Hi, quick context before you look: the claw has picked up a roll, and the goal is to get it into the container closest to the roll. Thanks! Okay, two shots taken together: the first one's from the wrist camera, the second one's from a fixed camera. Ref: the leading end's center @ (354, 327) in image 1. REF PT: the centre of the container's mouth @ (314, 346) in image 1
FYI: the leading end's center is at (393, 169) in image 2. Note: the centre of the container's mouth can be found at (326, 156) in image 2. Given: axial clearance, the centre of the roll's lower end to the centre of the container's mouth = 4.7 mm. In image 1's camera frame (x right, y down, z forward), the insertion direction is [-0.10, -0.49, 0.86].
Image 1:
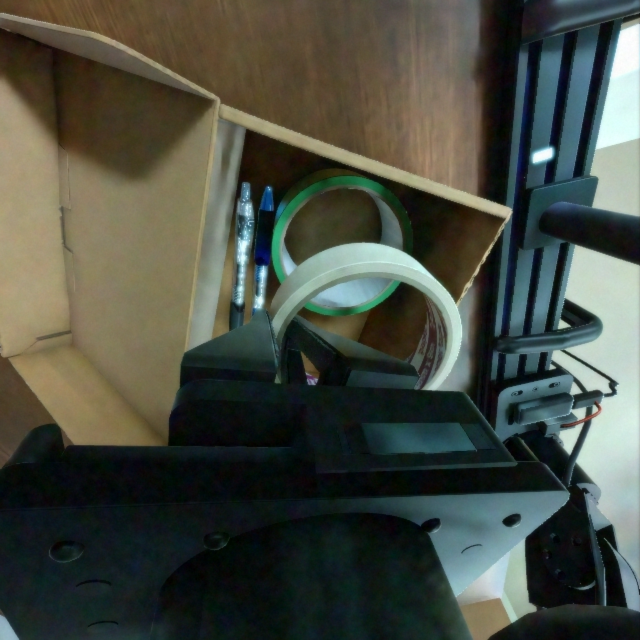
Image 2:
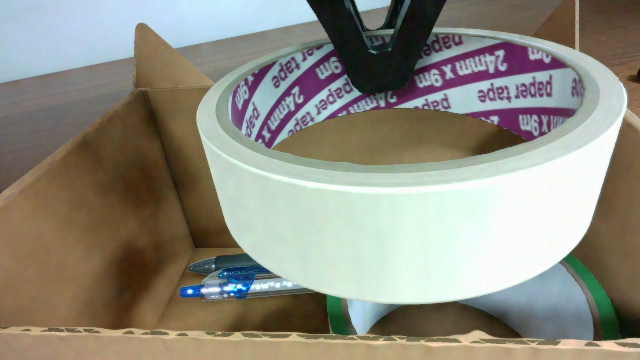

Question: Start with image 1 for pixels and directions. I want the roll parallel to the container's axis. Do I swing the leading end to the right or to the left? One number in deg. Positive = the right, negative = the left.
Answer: -1
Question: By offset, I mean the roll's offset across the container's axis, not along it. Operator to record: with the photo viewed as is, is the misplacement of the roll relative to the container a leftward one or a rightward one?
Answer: Rightward
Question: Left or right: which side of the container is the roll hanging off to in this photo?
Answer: right
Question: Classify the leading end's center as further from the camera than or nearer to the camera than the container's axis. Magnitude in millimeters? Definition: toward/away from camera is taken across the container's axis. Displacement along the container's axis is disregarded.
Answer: 9.1 mm nearer
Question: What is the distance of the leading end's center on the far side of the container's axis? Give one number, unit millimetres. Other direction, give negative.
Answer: -9.1
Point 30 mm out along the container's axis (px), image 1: (319, 383)
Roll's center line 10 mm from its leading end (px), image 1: (358, 338)
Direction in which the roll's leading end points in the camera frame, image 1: [-0.09, -0.51, 0.86]
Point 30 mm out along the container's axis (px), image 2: (316, 59)
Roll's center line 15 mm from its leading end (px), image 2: (393, 116)
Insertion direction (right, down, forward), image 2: [0.09, 0.83, 0.55]
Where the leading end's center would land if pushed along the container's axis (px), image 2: (393, 184)
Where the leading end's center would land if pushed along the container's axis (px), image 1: (352, 323)
